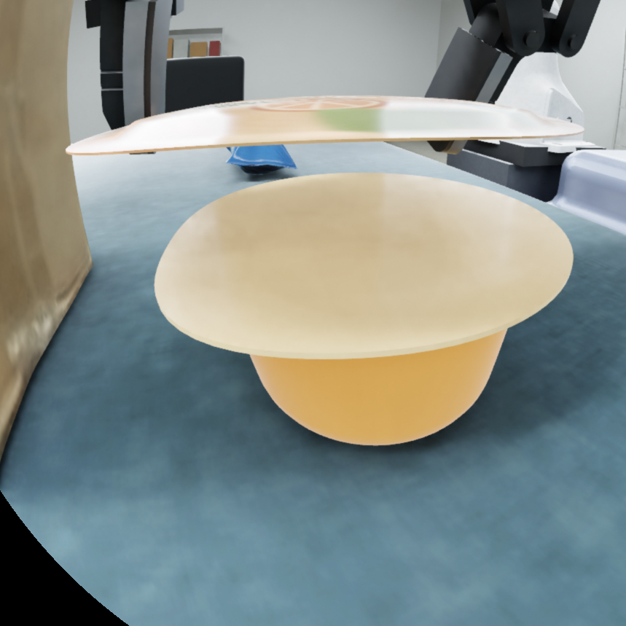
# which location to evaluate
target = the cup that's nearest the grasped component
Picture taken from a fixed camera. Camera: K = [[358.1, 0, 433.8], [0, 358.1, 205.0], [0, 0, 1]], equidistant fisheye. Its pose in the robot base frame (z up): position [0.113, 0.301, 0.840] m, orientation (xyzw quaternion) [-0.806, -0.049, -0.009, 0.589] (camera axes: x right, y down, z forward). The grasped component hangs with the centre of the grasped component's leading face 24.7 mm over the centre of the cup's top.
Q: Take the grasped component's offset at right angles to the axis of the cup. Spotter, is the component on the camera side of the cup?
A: Yes
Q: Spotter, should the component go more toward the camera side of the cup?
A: No
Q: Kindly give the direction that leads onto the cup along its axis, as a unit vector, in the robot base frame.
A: [0.00, 0.00, -1.00]
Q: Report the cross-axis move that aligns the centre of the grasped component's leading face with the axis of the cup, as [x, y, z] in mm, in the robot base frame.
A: [5.5, 7.0, 0.0]
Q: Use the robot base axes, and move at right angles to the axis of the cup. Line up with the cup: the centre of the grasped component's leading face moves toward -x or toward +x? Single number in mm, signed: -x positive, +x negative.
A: -5.5
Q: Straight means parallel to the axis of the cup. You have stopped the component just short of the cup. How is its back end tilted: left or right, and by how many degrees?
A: Left, 2°
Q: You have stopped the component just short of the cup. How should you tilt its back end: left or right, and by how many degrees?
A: Right, 2°
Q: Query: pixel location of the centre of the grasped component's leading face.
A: (333, 110)
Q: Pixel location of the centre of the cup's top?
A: (366, 220)
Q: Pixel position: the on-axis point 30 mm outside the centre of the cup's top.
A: (370, 85)
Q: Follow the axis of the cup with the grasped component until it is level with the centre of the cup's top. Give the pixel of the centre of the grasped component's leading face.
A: (333, 229)
